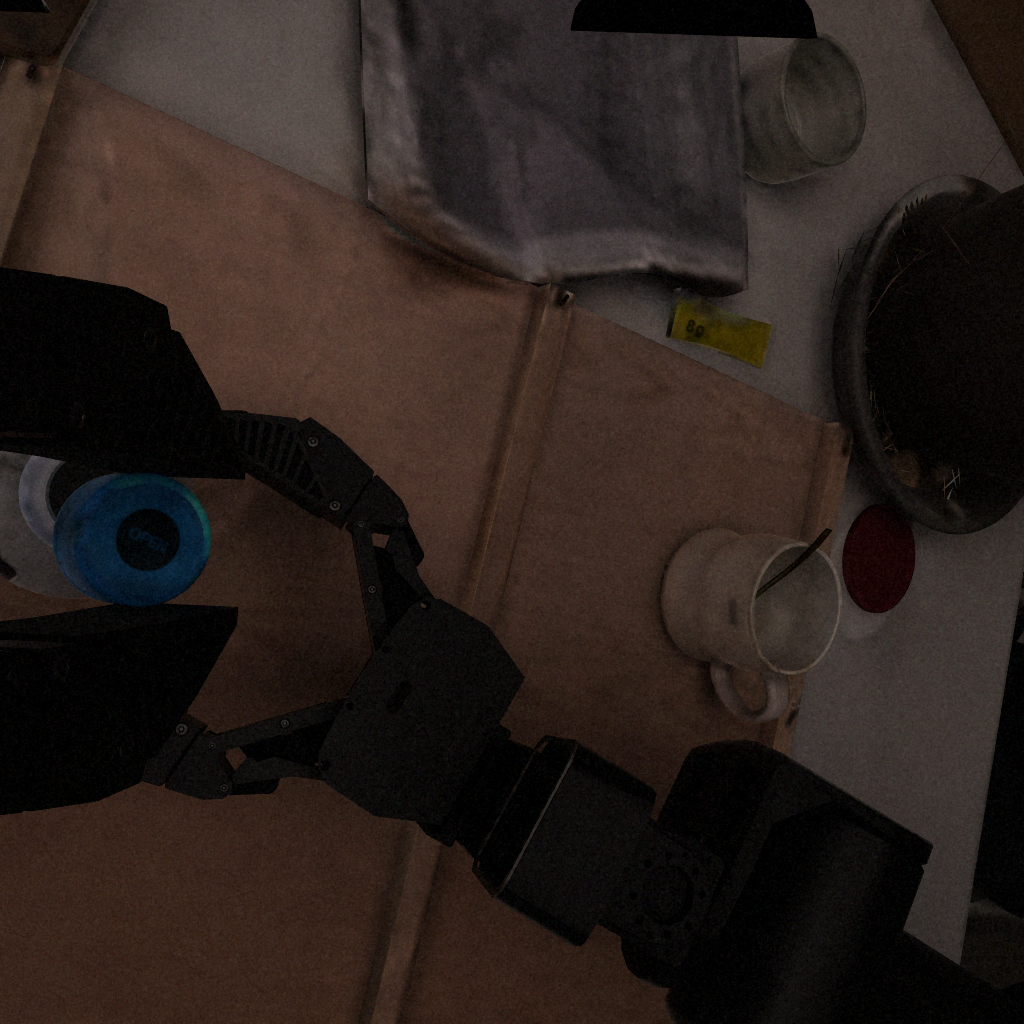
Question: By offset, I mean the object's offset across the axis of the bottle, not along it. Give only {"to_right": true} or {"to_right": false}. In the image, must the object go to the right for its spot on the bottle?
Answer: {"to_right": false}
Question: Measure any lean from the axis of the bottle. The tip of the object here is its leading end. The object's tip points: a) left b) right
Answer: a
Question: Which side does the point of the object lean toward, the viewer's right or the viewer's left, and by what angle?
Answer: The viewer's left, 11°
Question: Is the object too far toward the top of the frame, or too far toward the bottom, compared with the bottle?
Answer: Too far toward the bottom
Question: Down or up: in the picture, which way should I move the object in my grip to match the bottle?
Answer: up
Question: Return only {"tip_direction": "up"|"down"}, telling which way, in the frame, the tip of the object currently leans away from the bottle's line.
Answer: {"tip_direction": "down"}
